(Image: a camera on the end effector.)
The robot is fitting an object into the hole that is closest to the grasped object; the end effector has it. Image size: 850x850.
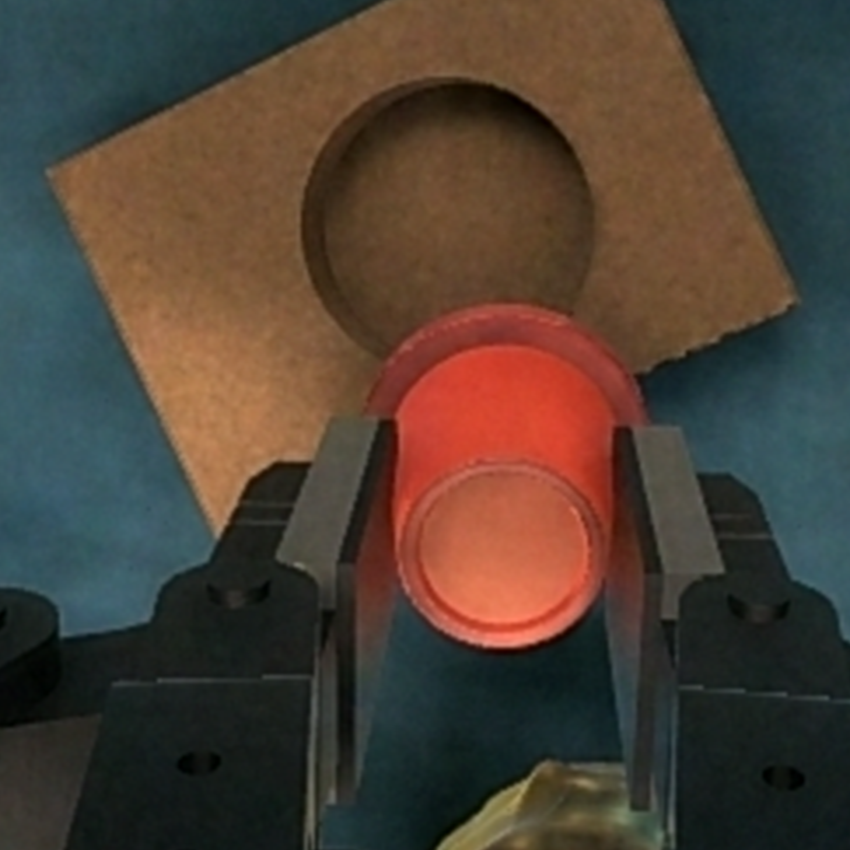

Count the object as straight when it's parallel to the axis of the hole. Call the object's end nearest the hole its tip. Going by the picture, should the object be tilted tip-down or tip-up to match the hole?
tip-down
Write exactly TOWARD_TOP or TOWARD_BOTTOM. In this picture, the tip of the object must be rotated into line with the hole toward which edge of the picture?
TOWARD_BOTTOM
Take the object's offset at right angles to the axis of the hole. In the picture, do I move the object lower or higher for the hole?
Move it higher in the picture.
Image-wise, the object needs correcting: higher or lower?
Higher
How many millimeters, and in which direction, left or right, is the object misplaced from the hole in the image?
8.0 mm, right
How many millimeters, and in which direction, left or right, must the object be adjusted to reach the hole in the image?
8.0 mm, left
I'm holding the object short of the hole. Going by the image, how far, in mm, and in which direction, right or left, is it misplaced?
8.0 mm, right
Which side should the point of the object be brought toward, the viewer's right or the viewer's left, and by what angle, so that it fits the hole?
The viewer's right, 8°
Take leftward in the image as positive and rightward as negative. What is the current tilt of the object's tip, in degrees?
8°
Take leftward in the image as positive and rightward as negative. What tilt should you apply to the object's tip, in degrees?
-8°
